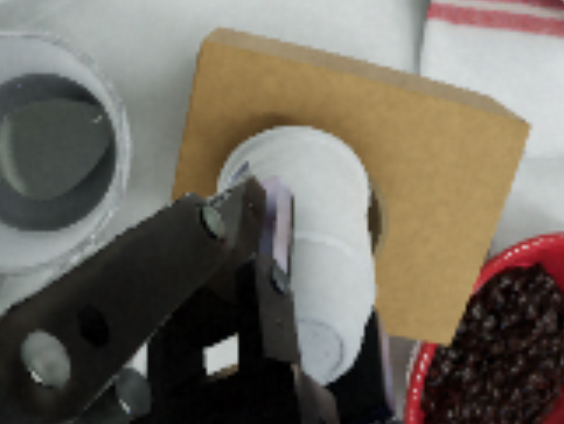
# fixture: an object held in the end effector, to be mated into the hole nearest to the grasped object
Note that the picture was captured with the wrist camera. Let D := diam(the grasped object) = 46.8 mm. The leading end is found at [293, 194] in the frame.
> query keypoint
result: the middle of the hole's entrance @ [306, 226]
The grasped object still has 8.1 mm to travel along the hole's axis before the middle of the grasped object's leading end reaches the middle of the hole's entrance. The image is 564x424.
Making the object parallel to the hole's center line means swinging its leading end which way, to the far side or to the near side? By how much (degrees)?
Far side, 8.5°
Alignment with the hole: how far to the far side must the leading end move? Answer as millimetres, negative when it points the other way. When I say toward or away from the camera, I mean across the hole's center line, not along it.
14
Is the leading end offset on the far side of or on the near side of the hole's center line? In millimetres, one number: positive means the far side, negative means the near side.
-14
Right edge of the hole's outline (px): [381, 221]
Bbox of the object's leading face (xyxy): [218, 124, 368, 257]
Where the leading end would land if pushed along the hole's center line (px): [293, 186]
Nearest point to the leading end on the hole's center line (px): [307, 236]
